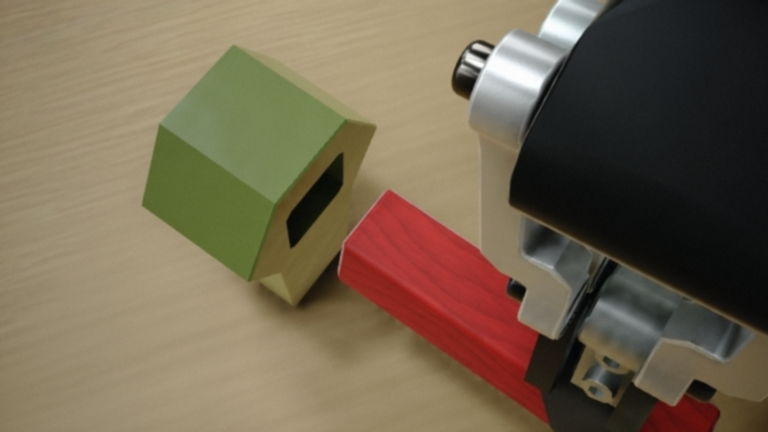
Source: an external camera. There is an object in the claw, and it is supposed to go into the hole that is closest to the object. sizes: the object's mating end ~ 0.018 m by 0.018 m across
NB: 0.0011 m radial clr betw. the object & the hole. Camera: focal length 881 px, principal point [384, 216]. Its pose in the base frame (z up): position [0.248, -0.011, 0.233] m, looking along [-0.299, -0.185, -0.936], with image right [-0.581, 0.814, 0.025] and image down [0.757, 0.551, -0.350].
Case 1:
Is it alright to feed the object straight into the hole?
Not yet. Turn the object 6.4 deg anticlockwise, as seen from its back end. Then push it straight in.
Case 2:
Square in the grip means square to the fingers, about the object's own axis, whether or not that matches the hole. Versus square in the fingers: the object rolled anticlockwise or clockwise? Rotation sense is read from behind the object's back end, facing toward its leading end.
Anticlockwise
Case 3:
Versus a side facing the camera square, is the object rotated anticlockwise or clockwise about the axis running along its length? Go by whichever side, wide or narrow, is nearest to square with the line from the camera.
Clockwise
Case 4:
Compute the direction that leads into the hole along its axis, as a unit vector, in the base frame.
[0.00, -1.00, 0.00]
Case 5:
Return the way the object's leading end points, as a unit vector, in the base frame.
[0.01, -1.00, 0.02]
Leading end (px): [360, 231]
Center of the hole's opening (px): [316, 201]
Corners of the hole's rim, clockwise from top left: [343, 148], [343, 186], [290, 251], [285, 218]
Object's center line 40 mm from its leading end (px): [514, 336]
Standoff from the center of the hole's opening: 12.1 mm
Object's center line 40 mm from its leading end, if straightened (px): [514, 337]
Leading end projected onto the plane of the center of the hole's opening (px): [316, 201]
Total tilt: 1.1 deg
